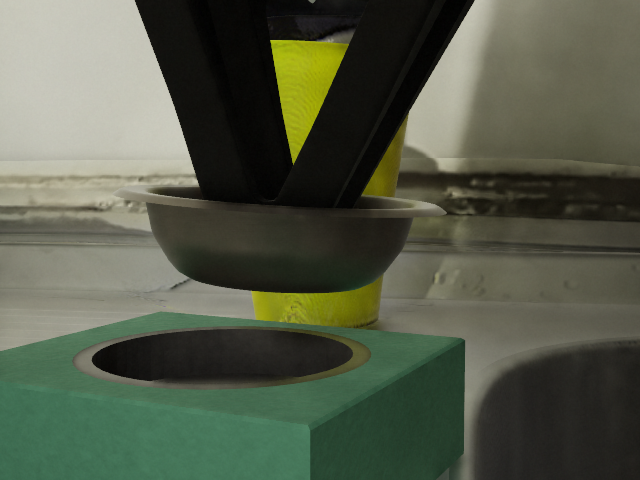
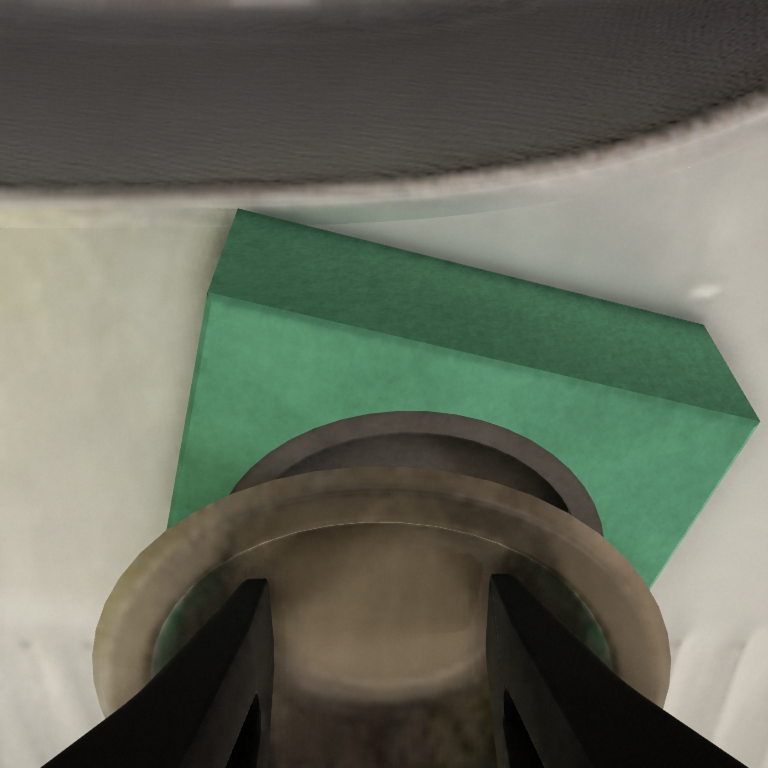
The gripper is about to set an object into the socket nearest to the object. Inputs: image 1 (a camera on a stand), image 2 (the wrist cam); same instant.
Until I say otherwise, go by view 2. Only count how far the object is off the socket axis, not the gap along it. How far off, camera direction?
11 mm too close to the camera.
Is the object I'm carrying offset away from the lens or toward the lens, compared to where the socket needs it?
It's offset toward the lens.
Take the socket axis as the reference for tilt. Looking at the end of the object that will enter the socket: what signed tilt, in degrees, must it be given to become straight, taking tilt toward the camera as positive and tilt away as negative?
4°
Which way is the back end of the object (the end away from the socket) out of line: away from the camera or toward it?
Toward it
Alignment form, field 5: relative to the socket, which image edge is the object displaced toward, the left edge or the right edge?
Left edge
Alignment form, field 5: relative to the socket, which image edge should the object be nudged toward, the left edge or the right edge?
Right edge
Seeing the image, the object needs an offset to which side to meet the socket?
The right
